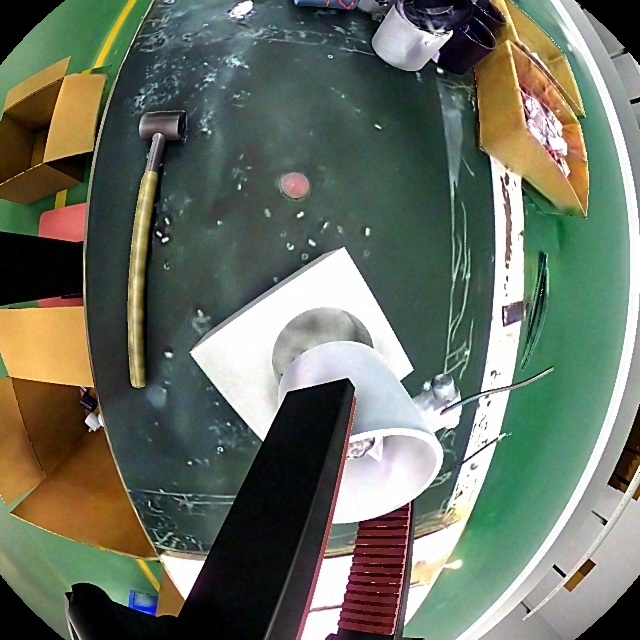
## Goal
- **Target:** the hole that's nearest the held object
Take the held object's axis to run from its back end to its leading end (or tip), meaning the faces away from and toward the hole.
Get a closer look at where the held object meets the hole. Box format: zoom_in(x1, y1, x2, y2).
zoom_in(140, 250, 410, 520)
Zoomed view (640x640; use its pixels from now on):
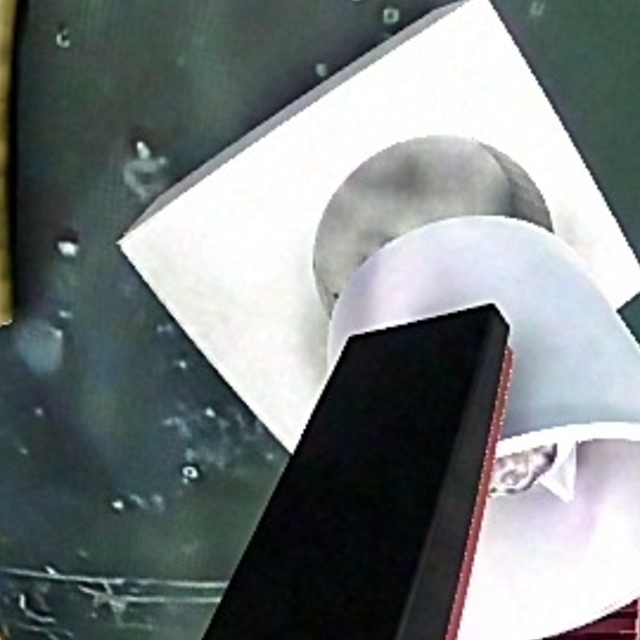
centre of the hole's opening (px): [438, 258]
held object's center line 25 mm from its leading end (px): [492, 421]
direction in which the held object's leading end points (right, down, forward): [-0.14, -0.39, 0.91]
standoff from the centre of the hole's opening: 22.3 mm
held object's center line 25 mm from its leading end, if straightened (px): [504, 391]
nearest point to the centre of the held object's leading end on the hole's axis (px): [463, 290]
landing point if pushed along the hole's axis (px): [441, 299]
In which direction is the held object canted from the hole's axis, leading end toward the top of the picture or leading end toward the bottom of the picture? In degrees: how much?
14.4° up
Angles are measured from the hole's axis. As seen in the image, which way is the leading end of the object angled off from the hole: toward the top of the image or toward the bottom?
top
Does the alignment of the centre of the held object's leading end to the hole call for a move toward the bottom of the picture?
no
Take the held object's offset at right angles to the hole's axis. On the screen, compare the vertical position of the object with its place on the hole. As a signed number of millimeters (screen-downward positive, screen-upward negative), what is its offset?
+9.9 mm
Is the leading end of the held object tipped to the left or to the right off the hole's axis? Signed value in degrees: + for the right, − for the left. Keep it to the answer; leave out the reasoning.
3.4
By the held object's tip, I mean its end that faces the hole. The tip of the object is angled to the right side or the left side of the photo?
It is angled to the right side.
